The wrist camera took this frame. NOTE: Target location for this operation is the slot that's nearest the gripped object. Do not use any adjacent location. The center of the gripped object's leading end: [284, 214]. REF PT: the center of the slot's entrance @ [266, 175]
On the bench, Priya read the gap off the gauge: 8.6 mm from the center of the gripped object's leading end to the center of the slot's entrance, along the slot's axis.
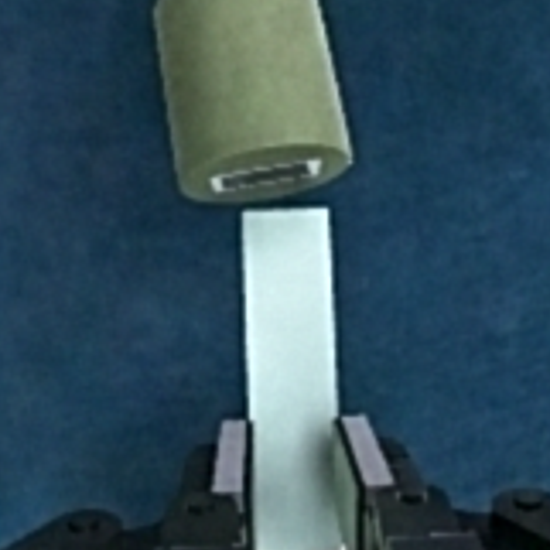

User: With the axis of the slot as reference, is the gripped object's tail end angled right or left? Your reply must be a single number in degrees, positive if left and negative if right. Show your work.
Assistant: Leading end at [284, 214]
50 mm back along its center line: [293, 437]
If it were straight, that would be at [324, 433]
The difference has a component of 30.9 px left
At about 4.55 px/mm, that's 30.9 / 4.55 = 6.8 mm
Its tail end leans asin(6.8 / 50) = 8° that way, so its leading end points right
=> 8
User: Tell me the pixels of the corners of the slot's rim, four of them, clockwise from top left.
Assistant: [219, 177], [311, 161], [310, 174], [223, 189]
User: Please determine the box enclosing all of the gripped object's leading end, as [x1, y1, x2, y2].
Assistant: [242, 209, 327, 219]
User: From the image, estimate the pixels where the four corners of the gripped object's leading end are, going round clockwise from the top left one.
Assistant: [242, 211], [327, 209], [324, 217], [243, 219]
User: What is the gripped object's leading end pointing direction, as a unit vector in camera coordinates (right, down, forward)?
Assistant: [-0.04, -0.99, 0.14]
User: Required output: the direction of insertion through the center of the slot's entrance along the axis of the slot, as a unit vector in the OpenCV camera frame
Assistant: [-0.17, -0.97, 0.15]
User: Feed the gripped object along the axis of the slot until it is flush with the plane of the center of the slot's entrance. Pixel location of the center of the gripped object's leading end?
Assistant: [278, 179]
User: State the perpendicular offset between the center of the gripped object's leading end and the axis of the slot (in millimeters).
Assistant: 4.7 mm
